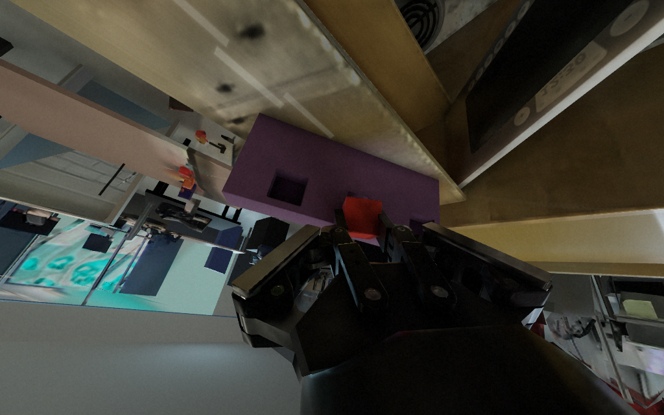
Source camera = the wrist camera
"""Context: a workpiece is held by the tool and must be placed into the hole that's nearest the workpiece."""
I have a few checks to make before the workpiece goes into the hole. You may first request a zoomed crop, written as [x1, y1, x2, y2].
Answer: [280, 140, 400, 260]
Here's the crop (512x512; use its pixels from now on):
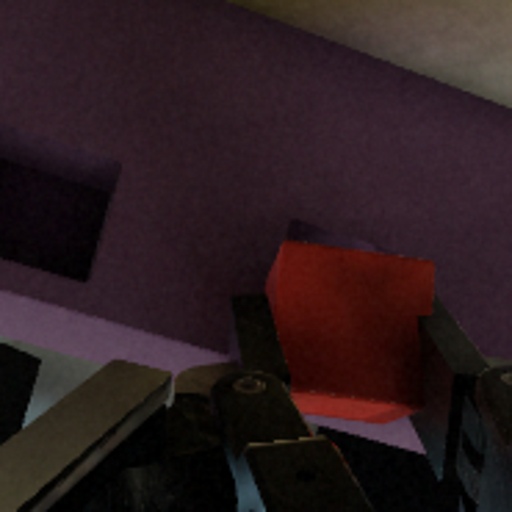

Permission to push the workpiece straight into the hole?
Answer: No. Swing the workpiece's tail end 13° to the right and 5° toward the top of the picture, pivoting on its leading end. Turn it 5° clockwise, as seen from its tail end. Move the workpiece 0.78 cm to the right and 1.60 cm toward the top of the picture. Then push it straight in.

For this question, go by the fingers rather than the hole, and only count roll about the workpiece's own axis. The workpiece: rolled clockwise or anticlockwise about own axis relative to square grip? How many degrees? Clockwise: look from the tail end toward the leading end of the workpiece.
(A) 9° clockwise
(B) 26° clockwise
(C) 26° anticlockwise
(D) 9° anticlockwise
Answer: A
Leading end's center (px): [325, 350]
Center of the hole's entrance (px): [341, 295]
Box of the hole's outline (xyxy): [267, 217, 409, 375]
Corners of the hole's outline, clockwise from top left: [290, 217], [409, 256], [394, 375], [267, 337]
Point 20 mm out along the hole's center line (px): [380, 265]
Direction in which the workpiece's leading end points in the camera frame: [-0.06, 0.26, 0.96]
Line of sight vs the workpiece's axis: 15°
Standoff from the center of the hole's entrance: 0.66 cm
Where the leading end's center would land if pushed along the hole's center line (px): [313, 358]
